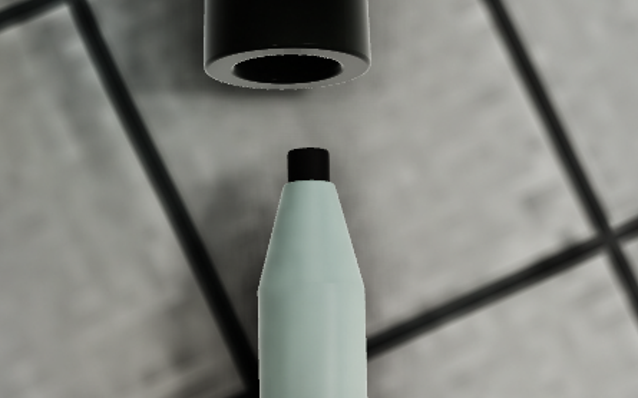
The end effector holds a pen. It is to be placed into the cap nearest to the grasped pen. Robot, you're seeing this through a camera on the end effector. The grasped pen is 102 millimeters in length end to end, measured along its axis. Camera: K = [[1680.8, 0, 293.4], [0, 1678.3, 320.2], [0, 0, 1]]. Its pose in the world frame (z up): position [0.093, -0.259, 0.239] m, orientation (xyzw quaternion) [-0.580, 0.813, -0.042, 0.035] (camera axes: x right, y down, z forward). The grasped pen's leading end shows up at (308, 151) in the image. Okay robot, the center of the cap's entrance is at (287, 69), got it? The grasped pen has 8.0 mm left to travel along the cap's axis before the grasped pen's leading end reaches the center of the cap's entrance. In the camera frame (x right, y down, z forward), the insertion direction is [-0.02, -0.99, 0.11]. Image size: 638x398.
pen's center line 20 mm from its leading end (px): (312, 362)
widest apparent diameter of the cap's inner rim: 107 px
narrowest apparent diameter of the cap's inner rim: 27 px
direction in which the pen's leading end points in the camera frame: [-0.02, -0.99, 0.11]
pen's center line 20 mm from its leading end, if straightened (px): (312, 362)
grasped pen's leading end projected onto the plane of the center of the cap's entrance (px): (306, 69)

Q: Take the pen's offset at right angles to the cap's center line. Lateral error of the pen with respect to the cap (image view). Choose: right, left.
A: Right

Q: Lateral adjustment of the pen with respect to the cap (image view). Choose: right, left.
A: Left

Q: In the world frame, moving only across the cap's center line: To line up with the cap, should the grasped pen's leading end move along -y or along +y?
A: +y

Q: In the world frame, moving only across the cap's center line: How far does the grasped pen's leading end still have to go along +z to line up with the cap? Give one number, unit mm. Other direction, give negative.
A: 0.1

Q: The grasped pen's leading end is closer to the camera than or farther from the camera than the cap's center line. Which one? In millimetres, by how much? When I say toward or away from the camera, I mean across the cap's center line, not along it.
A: farther, 0.1 mm

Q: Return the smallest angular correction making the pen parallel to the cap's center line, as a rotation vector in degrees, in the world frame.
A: [0, 0, 0]

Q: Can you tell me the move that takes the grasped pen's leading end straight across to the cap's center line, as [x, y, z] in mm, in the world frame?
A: [0.6, 1.7, 0.1]

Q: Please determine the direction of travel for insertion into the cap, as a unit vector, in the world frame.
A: [0.95, -0.31, 0.00]
